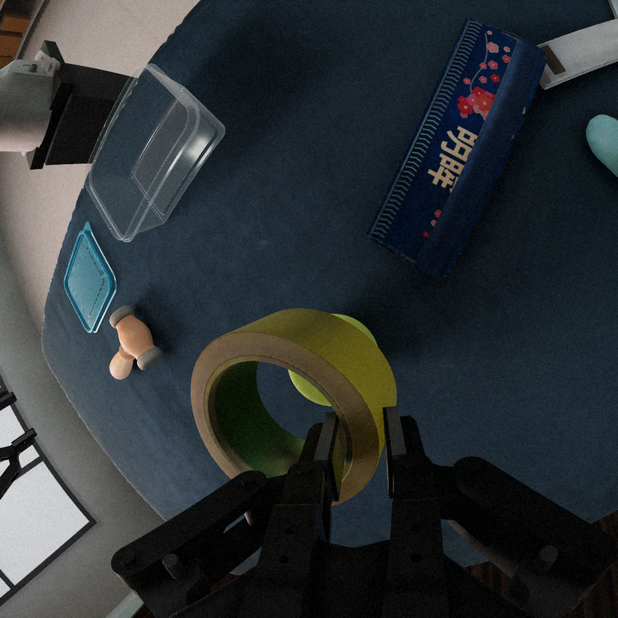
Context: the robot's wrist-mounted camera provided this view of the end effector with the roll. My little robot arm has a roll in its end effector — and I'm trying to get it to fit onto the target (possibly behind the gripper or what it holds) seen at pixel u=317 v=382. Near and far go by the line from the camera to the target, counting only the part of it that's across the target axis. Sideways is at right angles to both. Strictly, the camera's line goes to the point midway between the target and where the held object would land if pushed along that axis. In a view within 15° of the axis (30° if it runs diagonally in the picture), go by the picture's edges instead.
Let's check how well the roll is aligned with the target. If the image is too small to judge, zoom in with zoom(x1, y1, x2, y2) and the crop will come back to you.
zoom(220, 290, 450, 520)
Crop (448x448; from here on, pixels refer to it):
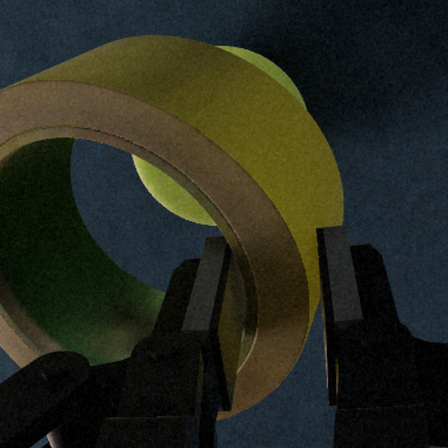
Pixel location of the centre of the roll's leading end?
[174, 198]
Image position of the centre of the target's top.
[189, 179]
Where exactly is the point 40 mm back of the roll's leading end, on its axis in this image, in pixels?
[114, 263]
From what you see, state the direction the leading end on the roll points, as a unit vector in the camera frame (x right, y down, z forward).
[0.39, -0.20, 0.90]
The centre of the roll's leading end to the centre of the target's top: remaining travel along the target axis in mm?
7.6 mm
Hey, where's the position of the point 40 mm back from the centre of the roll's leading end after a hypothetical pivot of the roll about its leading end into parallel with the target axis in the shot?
[117, 276]
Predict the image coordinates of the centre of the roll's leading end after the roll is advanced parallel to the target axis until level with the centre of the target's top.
[183, 186]
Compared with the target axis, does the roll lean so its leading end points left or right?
Right
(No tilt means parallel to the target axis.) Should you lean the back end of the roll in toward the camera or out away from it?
away
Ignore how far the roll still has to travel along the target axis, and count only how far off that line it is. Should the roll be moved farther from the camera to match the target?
No
